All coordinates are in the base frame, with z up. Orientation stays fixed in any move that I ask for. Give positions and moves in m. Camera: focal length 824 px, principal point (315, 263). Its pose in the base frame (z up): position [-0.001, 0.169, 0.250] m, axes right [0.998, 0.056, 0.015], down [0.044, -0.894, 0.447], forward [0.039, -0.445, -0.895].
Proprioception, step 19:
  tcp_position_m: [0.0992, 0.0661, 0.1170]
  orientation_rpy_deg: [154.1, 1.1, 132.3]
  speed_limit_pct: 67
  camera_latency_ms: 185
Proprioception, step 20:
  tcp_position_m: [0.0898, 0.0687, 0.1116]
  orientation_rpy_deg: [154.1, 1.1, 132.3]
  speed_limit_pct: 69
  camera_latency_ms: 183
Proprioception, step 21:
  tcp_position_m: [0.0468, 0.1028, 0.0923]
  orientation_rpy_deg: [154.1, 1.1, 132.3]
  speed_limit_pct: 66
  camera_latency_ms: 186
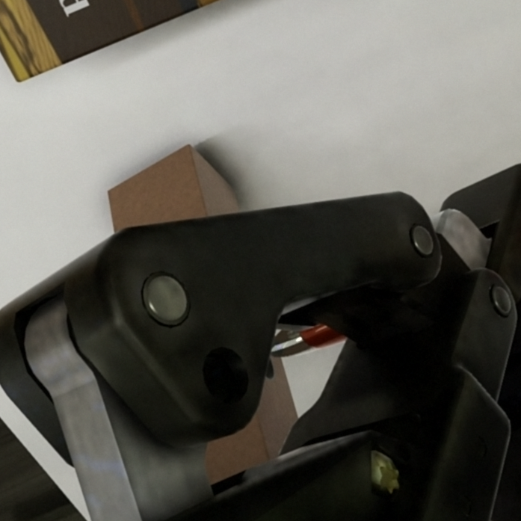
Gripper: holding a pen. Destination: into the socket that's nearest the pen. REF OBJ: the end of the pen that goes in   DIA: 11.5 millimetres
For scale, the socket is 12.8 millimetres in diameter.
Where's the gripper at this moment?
[0.0468, 0.1028, 0.0923]
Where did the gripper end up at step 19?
[0.0992, 0.0661, 0.1170]
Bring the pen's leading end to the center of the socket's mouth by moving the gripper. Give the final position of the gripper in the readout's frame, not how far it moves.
[0.0439, 0.1005, 0.0918]
